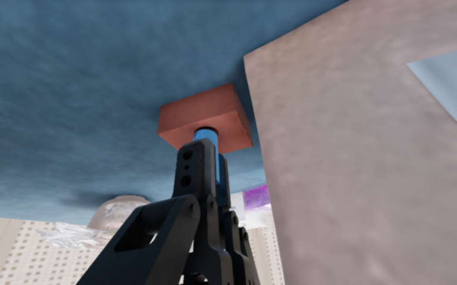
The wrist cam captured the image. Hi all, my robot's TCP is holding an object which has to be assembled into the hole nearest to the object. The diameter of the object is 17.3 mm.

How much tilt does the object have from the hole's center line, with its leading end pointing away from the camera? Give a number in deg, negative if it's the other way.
5

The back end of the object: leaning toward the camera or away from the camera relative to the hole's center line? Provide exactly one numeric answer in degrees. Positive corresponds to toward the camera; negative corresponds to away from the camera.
5

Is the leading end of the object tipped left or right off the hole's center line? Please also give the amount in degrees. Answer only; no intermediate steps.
Right, 1 deg

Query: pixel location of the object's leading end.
(205, 136)

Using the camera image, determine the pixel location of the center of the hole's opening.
(206, 133)

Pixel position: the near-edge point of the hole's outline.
(206, 126)

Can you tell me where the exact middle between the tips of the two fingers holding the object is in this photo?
(204, 160)

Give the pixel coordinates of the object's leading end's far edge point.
(205, 143)

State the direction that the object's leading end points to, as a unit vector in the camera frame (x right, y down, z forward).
[-0.07, -0.80, 0.60]

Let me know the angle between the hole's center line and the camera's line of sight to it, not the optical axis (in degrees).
55 deg

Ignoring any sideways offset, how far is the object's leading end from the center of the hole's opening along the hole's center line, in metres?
0.004 m

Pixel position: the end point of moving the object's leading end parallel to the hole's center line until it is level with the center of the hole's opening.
(205, 132)

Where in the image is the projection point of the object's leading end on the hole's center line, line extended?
(206, 137)
